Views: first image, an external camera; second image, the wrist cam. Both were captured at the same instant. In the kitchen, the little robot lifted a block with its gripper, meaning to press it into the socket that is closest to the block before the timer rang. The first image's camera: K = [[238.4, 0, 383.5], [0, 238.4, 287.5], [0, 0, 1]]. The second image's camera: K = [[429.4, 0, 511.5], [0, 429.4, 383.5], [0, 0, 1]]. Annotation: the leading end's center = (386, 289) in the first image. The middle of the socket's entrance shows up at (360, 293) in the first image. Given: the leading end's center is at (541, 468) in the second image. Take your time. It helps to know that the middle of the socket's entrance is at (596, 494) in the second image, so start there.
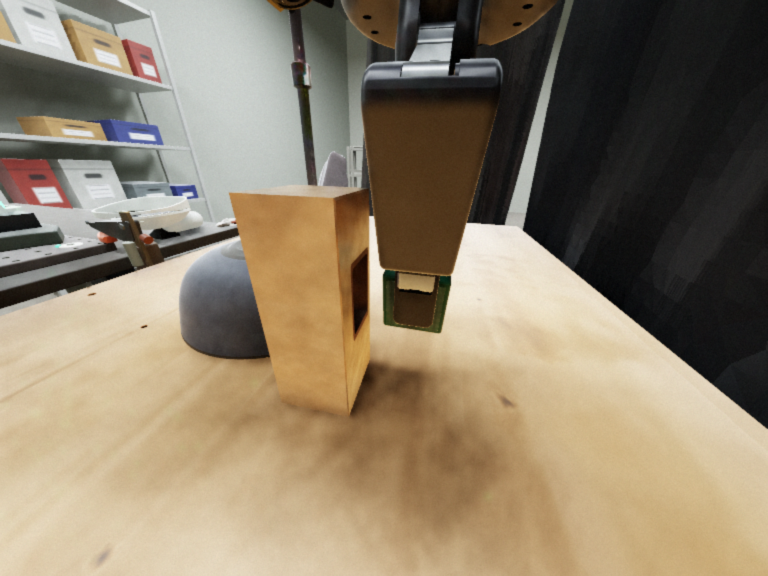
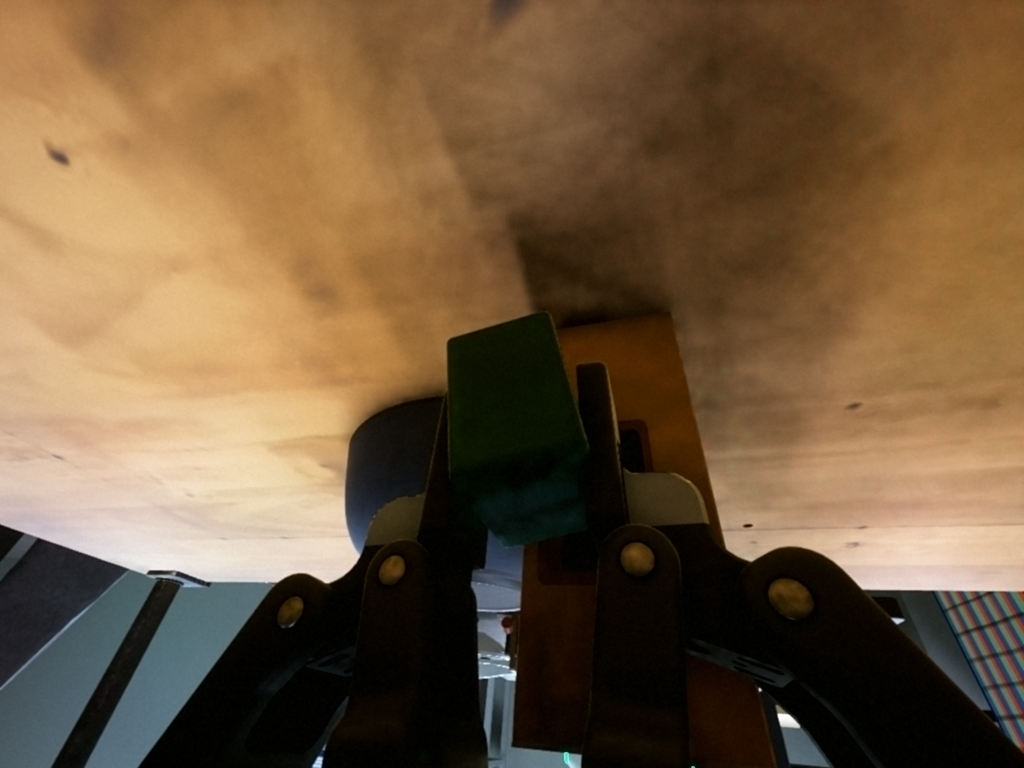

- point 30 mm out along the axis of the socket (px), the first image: (412, 299)
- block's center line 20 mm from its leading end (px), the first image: (419, 293)
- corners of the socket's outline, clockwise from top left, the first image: (366, 252), (367, 310), (354, 335), (352, 269)
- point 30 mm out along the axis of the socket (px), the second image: (577, 435)
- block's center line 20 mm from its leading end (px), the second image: (523, 425)
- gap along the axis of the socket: 13.0 mm
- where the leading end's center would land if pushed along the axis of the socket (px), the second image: (552, 490)
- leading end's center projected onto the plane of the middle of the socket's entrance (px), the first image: (366, 287)

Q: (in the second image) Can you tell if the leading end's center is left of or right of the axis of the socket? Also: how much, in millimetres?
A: 11.0 mm left

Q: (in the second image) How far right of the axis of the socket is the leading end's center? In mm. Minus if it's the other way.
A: -11.0

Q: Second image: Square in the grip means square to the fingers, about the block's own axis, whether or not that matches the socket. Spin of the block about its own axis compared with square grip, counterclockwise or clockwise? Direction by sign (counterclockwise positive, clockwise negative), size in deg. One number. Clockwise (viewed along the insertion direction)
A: 10

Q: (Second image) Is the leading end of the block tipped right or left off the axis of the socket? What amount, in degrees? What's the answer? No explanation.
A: 1° left

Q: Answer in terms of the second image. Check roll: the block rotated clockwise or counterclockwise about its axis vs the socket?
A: counterclockwise

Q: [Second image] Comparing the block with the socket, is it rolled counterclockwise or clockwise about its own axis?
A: counterclockwise

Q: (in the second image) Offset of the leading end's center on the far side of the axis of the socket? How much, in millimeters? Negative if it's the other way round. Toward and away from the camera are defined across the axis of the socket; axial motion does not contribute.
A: 6.0

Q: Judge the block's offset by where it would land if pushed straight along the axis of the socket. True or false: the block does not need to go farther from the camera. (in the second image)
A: True
